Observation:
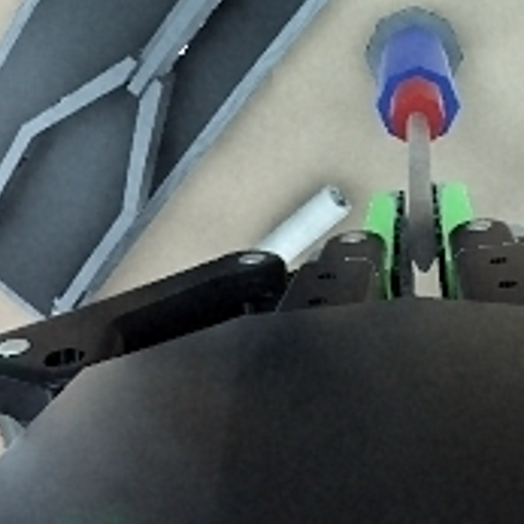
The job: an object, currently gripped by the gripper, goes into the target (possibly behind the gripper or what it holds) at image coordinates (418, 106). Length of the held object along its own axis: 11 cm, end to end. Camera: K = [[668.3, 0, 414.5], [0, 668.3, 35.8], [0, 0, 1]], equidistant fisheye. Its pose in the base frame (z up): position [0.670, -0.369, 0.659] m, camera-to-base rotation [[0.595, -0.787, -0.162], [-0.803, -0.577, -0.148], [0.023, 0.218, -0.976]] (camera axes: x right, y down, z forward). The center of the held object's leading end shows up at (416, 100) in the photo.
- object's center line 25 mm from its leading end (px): (417, 125)
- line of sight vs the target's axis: 19°
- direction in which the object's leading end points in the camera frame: [-0.01, -0.26, 0.97]
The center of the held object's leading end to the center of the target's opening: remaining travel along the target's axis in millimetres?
Can't tell exactly at this size: roughly 0 to 13 mm. A closer look would settle it.
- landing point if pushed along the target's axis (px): (416, 96)
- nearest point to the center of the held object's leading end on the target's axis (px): (418, 110)
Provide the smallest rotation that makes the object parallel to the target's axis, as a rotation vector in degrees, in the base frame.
[-1, 2, 0]
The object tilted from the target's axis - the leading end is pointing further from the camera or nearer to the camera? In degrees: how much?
2° nearer
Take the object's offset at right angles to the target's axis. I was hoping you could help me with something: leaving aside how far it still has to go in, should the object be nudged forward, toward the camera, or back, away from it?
back
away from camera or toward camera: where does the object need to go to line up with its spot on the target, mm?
away from camera, 4 mm
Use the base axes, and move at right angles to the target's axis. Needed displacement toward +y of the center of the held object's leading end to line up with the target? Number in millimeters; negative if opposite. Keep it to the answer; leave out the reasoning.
-3
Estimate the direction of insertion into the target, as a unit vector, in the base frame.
[0.00, 0.00, -1.00]
